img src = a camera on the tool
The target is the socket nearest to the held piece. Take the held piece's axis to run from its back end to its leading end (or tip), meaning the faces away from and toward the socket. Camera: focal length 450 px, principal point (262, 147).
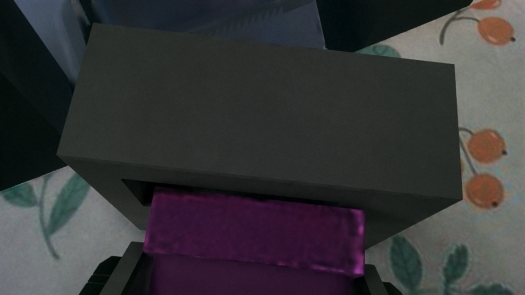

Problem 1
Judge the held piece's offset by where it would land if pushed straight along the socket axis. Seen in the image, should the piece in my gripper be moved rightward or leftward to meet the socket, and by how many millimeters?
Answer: Leftward, 9 mm
